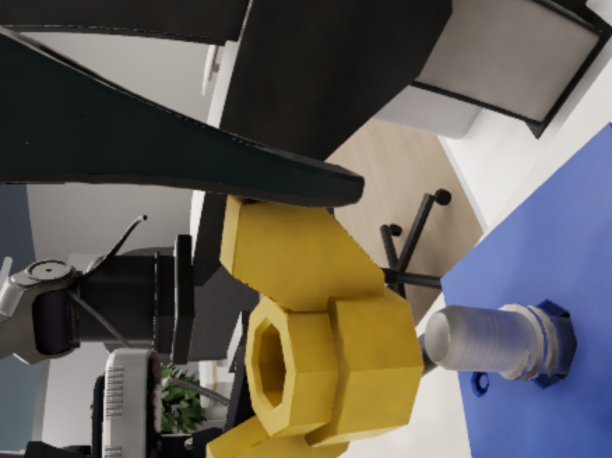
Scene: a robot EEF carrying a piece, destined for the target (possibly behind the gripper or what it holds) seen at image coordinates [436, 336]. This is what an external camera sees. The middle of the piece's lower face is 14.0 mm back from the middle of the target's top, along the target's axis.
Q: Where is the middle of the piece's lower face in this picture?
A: [377, 359]

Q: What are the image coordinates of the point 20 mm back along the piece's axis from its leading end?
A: [298, 364]

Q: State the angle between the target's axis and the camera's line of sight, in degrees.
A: 59

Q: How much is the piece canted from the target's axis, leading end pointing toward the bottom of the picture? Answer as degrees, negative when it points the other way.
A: -5

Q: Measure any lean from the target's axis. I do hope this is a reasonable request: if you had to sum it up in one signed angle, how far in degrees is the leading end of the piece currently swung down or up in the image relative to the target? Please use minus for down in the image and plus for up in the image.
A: +5°

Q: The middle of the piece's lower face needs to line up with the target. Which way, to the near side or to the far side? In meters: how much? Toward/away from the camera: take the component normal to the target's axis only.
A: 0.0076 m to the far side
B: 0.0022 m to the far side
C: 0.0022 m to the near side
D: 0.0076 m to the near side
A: C

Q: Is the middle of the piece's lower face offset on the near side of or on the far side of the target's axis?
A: Far side

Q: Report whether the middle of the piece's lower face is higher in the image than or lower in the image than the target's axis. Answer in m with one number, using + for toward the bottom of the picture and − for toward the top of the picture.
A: +0.0059

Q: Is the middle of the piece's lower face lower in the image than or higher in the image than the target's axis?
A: Lower

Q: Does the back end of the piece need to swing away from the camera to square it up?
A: Yes

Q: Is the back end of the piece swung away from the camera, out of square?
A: No
